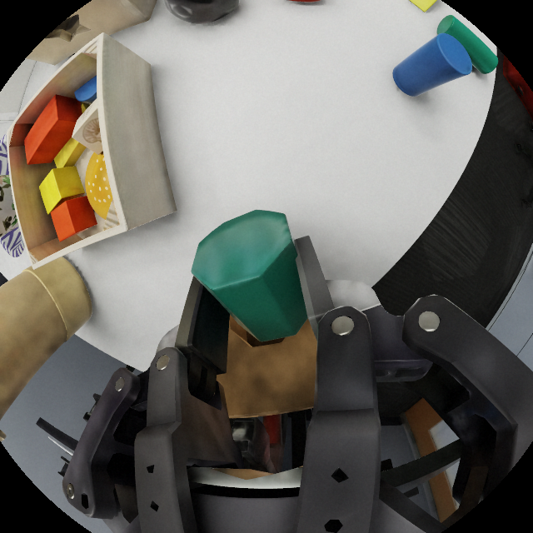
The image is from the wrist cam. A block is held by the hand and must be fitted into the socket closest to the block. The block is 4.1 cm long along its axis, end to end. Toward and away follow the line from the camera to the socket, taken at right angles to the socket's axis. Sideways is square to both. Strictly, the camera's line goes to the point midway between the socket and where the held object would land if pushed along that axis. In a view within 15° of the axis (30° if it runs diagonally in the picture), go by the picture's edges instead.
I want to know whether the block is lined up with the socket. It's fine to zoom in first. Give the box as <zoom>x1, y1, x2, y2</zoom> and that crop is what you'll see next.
<zoom>190, 230, 390, 430</zoom>
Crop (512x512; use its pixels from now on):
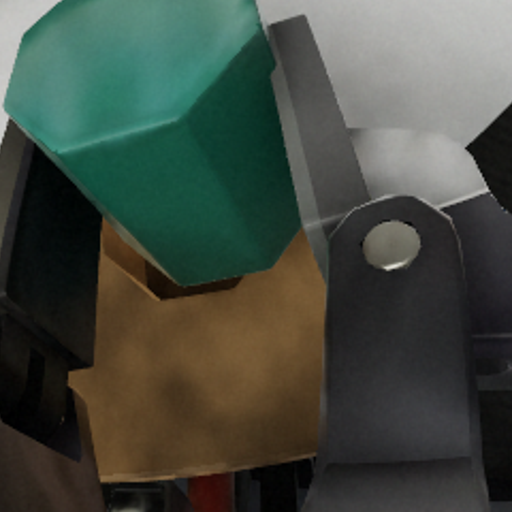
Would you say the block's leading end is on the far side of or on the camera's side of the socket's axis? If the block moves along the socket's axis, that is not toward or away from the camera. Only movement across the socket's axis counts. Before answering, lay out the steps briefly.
Leading end at (213, 191), socket at (181, 208)
Gap along the axis ≈ 11.9 mm
Pushed straight in, it lands at (230, 217)
Its miss has a component of 36.2 px towards the camera
Scale that way ≈ 4.12 px/mm
Offset = 36.2 / 4.12 = 8.8 mm
So: Camera's side
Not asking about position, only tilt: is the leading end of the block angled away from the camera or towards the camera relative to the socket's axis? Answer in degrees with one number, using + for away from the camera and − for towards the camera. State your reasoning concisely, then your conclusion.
If it were straight, the block would be seen about 32° from end-on
It's seen about 39° from end-on
Its tail end leans 39 - 32 = 7° away from the camera, so its leading end points towards the camera
So: -7
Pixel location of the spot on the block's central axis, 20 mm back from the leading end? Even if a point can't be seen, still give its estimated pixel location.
(172, 125)
